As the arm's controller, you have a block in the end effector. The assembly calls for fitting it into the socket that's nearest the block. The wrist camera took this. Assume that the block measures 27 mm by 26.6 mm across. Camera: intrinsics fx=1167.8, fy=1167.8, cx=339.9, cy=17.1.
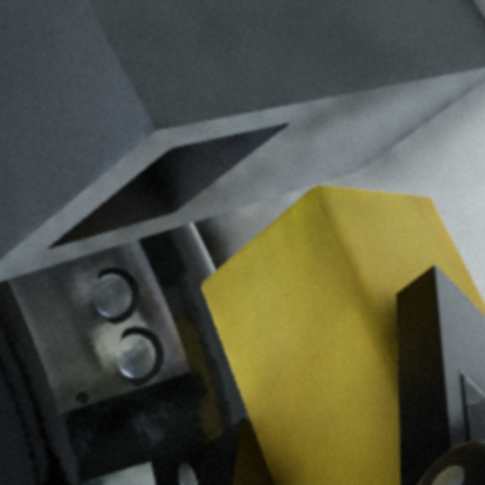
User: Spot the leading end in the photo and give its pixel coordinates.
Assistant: (317, 237)

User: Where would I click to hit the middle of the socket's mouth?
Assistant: (172, 184)

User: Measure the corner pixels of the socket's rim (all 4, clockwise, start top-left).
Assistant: (44, 250), (170, 148), (291, 122), (174, 212)

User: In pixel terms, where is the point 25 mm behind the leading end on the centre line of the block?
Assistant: (386, 393)

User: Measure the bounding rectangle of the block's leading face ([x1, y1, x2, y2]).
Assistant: [196, 180, 431, 284]

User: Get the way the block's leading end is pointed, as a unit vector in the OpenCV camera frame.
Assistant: [-0.39, -0.76, 0.52]

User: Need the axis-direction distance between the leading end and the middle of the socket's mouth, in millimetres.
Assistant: 15.4 mm

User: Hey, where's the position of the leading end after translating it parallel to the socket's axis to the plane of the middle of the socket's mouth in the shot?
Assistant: (267, 148)

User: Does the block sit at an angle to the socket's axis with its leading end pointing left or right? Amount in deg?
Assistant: right, 6°

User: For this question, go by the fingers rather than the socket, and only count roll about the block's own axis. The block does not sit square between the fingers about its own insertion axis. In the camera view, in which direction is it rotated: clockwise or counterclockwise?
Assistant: Counterclockwise

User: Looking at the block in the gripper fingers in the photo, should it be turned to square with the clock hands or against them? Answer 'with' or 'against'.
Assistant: with

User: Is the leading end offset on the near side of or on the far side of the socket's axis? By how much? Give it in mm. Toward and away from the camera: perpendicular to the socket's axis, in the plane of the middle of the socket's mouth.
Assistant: far side, 10.8 mm

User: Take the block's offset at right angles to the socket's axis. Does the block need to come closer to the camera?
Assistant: Yes.

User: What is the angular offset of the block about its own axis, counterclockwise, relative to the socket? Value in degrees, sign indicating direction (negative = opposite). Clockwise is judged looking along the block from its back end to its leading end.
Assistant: 0

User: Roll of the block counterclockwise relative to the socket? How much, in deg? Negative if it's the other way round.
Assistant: 0

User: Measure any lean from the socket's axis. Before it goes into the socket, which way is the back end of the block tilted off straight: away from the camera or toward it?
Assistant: The back end is tilted 15° toward the camera.

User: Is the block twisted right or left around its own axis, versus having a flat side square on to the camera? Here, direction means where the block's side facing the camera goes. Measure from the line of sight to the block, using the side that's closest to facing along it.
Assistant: left
